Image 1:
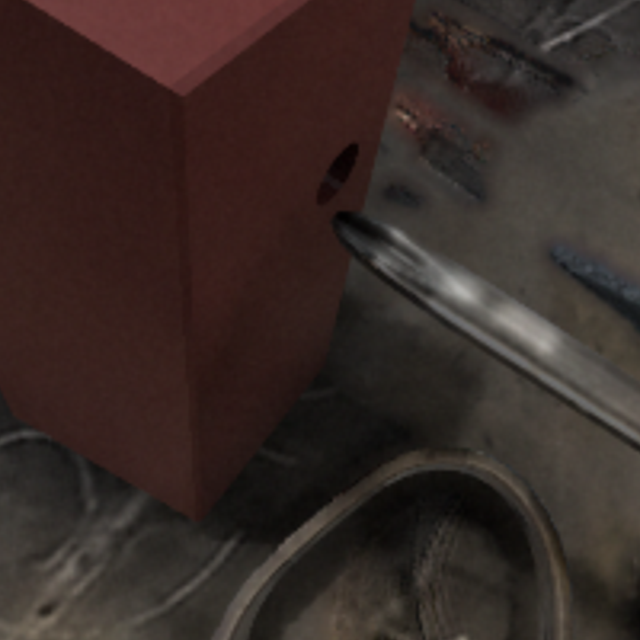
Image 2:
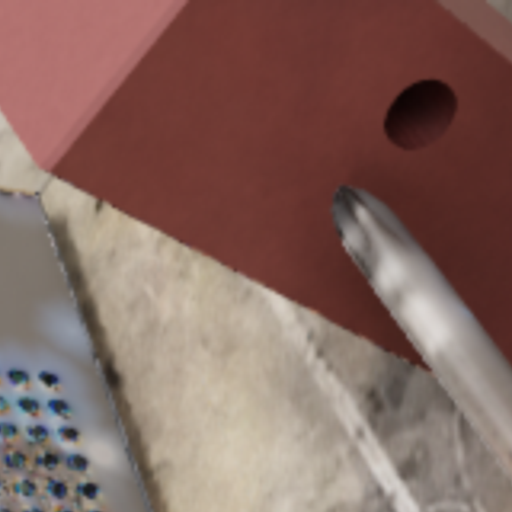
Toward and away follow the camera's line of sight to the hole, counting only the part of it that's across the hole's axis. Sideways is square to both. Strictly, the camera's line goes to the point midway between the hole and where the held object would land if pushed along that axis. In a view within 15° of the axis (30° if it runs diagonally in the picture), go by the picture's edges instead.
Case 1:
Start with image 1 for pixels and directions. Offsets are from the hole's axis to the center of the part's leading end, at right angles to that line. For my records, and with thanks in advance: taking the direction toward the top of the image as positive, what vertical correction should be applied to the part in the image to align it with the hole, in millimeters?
+3.5 mm
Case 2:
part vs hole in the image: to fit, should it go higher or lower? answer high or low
high
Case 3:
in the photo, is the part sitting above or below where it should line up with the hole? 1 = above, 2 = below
2
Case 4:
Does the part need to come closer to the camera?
No.
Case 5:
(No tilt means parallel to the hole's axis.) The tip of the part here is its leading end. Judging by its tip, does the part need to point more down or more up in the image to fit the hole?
down
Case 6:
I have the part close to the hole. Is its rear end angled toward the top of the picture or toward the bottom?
Bottom
